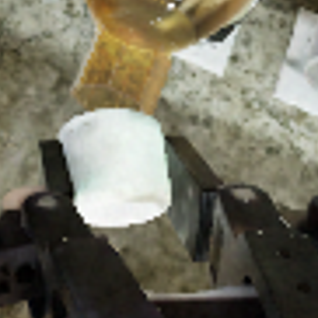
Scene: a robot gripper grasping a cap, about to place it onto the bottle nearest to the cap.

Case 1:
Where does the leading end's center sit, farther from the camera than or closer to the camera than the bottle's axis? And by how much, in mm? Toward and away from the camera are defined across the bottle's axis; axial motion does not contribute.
Hard to tell from this view: somewhere between 1.0 mm closer and 11.0 mm farther. I'd look again from closer, or from another side.
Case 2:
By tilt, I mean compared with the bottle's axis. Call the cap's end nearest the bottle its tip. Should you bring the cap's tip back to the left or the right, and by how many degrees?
The right, 21.8°
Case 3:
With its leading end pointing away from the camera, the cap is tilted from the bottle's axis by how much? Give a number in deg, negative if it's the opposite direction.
12.5
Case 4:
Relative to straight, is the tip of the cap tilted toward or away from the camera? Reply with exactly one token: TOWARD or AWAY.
AWAY
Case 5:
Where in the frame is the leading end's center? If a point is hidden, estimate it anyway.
[108, 134]
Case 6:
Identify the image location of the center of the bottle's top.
[109, 105]
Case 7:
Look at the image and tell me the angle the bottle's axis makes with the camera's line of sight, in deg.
67.3 degrees
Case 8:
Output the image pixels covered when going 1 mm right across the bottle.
3.2
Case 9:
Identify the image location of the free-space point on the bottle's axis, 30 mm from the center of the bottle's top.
[75, 191]
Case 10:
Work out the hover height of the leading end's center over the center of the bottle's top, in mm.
8.7 mm
